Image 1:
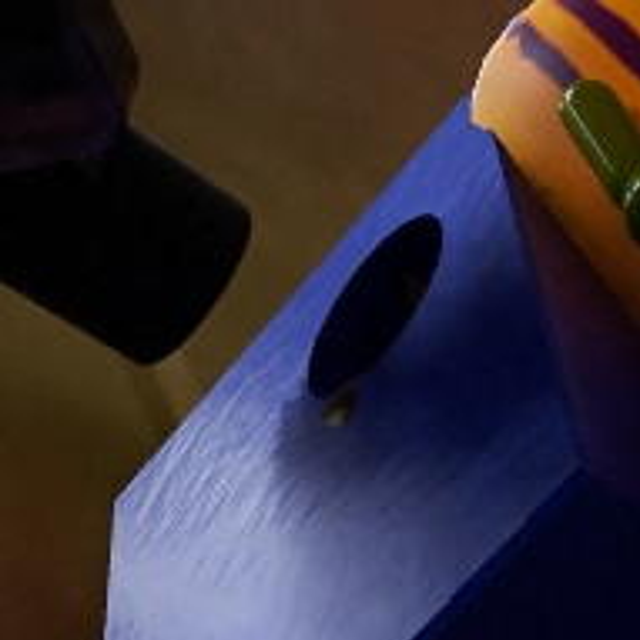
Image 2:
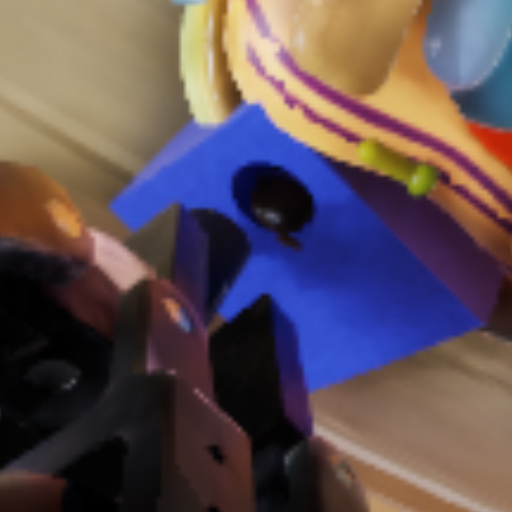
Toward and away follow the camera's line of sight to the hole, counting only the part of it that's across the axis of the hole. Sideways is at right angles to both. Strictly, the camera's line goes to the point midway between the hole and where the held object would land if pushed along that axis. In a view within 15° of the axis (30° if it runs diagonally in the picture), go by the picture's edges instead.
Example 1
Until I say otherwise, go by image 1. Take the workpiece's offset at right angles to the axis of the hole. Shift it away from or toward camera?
Toward

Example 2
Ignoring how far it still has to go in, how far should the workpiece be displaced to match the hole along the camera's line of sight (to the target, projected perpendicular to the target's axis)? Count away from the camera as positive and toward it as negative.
-5.2 mm

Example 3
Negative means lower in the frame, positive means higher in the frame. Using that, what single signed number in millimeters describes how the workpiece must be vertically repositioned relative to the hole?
+6.0 mm
